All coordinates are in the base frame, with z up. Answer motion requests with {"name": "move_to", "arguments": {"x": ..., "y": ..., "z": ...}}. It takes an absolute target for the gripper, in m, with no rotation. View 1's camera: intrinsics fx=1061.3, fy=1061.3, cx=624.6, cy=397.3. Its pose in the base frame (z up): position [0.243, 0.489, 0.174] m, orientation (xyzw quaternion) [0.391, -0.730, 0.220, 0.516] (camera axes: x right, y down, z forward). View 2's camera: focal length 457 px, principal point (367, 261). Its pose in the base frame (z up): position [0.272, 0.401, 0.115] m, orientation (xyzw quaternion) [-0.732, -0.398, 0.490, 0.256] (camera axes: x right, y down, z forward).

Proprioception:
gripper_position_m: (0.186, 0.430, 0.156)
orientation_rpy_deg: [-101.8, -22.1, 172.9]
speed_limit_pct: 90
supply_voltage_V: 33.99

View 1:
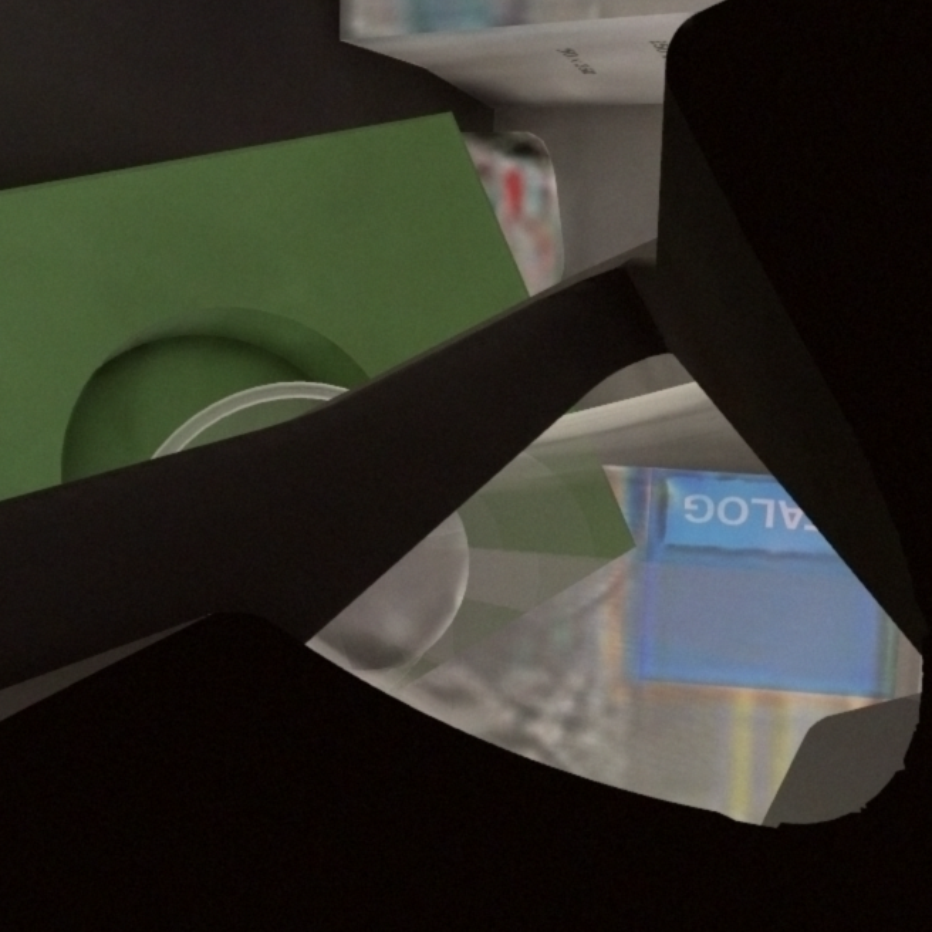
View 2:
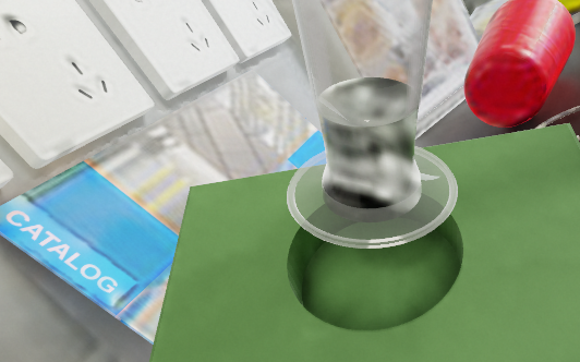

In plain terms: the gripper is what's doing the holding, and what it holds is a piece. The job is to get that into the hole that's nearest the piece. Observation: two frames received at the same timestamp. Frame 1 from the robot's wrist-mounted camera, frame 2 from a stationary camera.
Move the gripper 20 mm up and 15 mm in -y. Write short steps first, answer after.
Now at (0.186, 0.430, 0.156)
Move by (0.000, -0.015, 0.020)
x: 0.186 + 0.000 = 0.186
y: 0.430 - 0.015 = 0.415
z: 0.156 + 0.020 = 0.176
Final answer: {"name": "move_to", "arguments": {"x": 0.186, "y": 0.415, "z": 0.176}}
